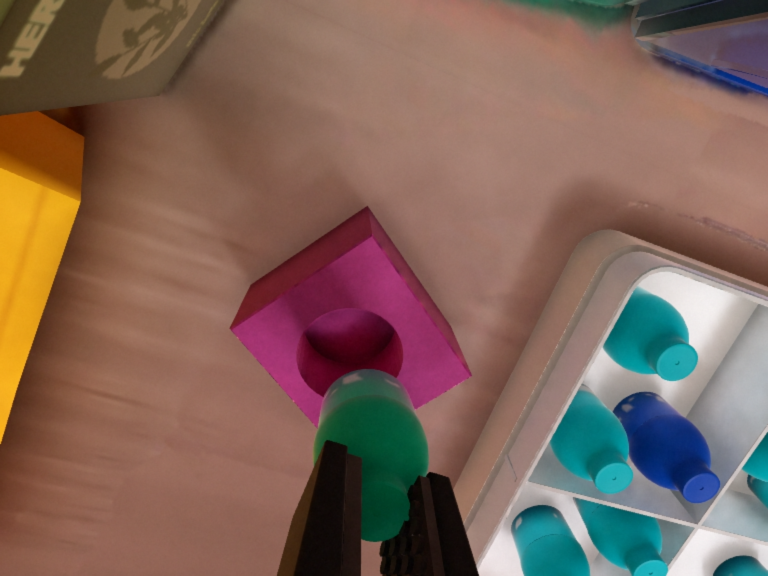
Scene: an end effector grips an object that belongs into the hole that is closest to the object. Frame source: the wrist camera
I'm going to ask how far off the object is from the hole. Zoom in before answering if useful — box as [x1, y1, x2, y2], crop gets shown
[70, 146, 500, 576]
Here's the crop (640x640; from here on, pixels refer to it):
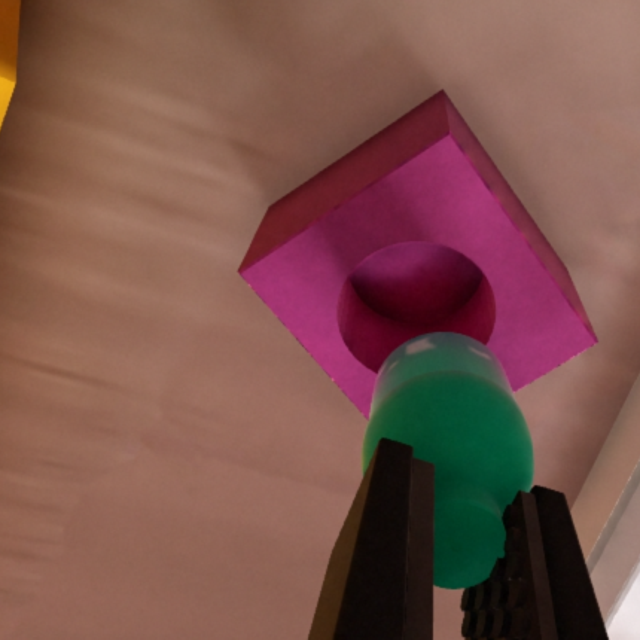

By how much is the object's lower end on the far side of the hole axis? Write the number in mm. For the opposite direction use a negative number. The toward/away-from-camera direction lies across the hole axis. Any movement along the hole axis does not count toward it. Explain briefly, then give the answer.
Leading end at (441, 392), hole at (416, 314)
Gap along the axis ≈ 21.8 mm
Pushed straight in, it lands at (437, 330)
Its miss has a component of 17.3 px to the far side
Scale that way ≈ 4.43 px/mm
Offset = 17.3 / 4.43 = 3.9 mm
Answer: 3.9

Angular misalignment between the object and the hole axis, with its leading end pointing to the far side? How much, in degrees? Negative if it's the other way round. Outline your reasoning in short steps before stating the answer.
If it were straight, the object would be seen about 34° from end-on
It's seen about 28° from end-on
Its back end leans 34 - 28 = 6° to the near side, so its leading end points to the far side
Answer: 6

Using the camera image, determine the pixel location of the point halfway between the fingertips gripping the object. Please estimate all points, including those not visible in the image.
(446, 543)

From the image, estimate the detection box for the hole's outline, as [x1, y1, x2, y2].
[336, 241, 495, 382]

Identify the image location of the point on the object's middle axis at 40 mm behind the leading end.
(456, 542)

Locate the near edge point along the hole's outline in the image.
(413, 241)

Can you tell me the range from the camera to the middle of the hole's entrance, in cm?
15.8 cm

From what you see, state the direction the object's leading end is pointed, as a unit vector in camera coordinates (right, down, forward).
[-0.08, -0.25, 0.97]

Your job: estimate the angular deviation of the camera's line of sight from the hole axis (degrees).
28°

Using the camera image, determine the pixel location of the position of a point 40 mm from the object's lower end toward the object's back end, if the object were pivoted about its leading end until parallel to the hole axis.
(452, 572)

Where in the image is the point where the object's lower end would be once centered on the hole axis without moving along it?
(417, 374)
